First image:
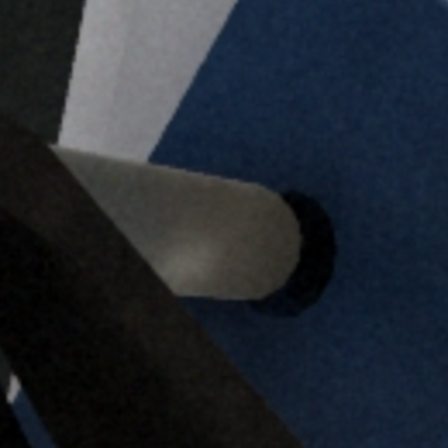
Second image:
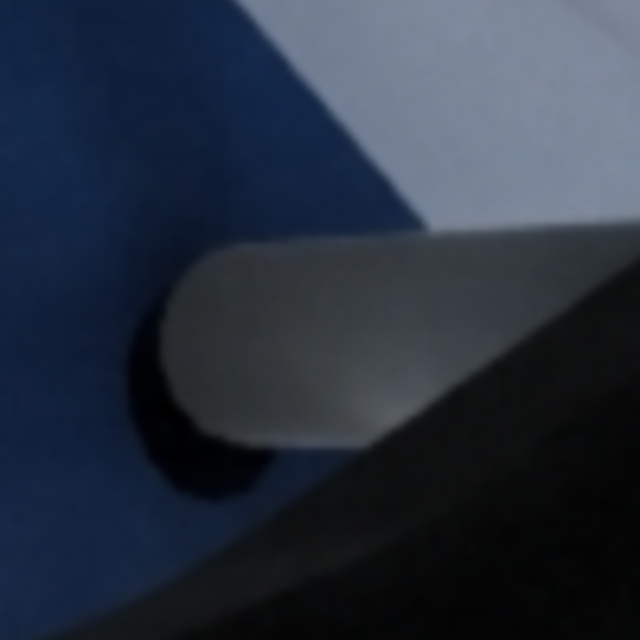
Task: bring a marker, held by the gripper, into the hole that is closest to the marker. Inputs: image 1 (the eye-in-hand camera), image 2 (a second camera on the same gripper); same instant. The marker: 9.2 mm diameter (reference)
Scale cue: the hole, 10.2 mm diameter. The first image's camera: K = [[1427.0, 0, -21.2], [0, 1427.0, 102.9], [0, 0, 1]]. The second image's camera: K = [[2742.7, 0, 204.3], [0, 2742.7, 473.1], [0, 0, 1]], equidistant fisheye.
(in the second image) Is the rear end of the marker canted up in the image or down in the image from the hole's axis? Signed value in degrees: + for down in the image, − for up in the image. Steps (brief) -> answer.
Leading end at [229, 344]
10 mm back along its center line: [380, 340]
If it were straight, that would be at [394, 309]
The difference has a component of 27.8 px down in the image
At about 23.03 px/mm, that's 27.8 / 23.03 = 1.2 mm
Its rear end leans asin(1.2 / 10) = 7° that way, so its leading end points up in the image
So: 7

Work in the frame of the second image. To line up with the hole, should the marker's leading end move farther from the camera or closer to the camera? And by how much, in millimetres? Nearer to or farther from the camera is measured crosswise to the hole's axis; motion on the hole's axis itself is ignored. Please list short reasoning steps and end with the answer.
The second image: leading end at [229, 344], hole at [206, 393]
The first image: leading end at [254, 242], hole at [283, 254]
Let g be the gap along the axis, d the offset away from the second image's camera, and s the offset downward in the second image
s ≈ -2.0 mm
In the second image it looks 1.5 mm out along the axis: 0.73 g + 0.69 d + 0.01 s = 1.5
In the first image it looks -0.4 mm across the axis (down is positive): -0.9 d - 0.43 s = -0.4
Solving: g = 0.8 mm, d = 1.4 mm
So: 1.4 mm closer

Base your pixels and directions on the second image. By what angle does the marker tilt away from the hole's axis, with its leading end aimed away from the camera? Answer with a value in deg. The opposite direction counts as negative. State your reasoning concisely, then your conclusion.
Leading end at [229, 344]
10 mm back along its center line: [380, 340]
If it were straight, that would be at [394, 309]
The difference has a component of 17.0 px closer to the camera
At about 14.64 px/mm, that's 17.0 / 14.64 = 1.2 mm
Its rear end leans asin(1.2 / 10) = 7° that way, so its leading end points farther from the camera
So: 7

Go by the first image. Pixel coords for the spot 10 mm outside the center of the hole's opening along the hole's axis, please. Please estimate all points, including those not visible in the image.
[197, 233]

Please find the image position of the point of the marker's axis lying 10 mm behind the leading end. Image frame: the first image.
[183, 233]

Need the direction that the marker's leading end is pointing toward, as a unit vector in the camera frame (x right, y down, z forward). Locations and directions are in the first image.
[0.67, 0.14, 0.73]

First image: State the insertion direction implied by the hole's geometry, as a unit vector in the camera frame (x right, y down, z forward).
[0.77, 0.21, 0.61]

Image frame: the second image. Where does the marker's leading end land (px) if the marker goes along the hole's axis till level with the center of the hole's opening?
[217, 347]

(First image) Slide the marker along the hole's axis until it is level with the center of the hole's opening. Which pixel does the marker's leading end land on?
[261, 244]

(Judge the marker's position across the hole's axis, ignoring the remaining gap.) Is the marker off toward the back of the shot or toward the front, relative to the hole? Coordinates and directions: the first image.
Toward the back

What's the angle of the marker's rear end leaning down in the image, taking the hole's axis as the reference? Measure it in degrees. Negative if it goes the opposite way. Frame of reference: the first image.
3

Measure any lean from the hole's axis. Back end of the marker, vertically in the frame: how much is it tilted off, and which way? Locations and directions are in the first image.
3°, down
